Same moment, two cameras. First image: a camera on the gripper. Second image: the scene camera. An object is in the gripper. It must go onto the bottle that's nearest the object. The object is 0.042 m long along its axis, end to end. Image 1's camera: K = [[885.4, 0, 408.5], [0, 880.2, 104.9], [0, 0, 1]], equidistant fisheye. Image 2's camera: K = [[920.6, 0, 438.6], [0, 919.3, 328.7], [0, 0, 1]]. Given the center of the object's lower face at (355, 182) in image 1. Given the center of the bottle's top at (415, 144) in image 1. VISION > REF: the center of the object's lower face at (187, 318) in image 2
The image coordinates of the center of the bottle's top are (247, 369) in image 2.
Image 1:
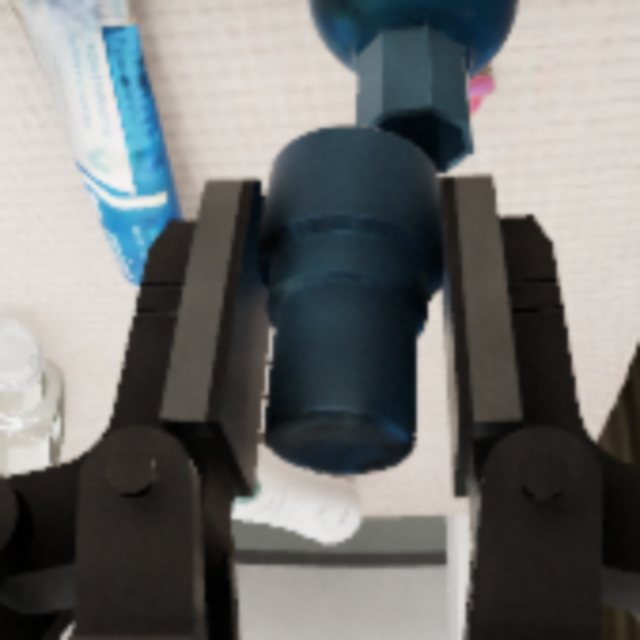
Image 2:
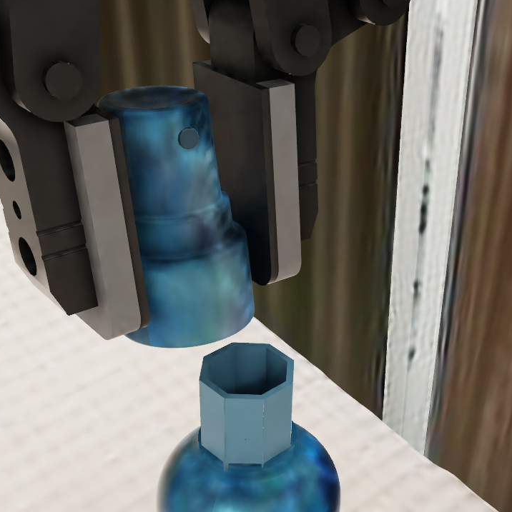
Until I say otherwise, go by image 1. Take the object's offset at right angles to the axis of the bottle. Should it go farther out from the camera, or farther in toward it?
Farther out from the camera, 6.1 mm.
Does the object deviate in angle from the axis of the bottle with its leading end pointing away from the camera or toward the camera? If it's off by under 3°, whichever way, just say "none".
Away
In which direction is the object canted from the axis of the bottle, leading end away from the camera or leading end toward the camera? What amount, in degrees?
Away, 7°
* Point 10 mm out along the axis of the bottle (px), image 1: (417, 197)
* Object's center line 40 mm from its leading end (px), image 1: (349, 437)
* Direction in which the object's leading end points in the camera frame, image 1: [-0.02, -0.68, 0.74]
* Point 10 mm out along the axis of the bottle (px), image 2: (246, 327)
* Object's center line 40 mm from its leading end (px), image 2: (161, 106)
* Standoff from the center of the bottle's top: 11.7 mm
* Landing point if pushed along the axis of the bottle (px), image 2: (190, 367)
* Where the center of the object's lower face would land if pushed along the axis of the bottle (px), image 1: (357, 119)
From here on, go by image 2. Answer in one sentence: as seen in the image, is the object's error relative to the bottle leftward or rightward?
Its error is leftward.
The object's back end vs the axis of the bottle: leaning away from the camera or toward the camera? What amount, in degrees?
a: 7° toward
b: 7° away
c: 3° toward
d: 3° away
b
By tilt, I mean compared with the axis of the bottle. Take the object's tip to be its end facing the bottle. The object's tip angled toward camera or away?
toward
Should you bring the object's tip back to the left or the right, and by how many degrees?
The left, 3°
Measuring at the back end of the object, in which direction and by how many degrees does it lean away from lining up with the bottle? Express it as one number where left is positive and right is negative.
+3°
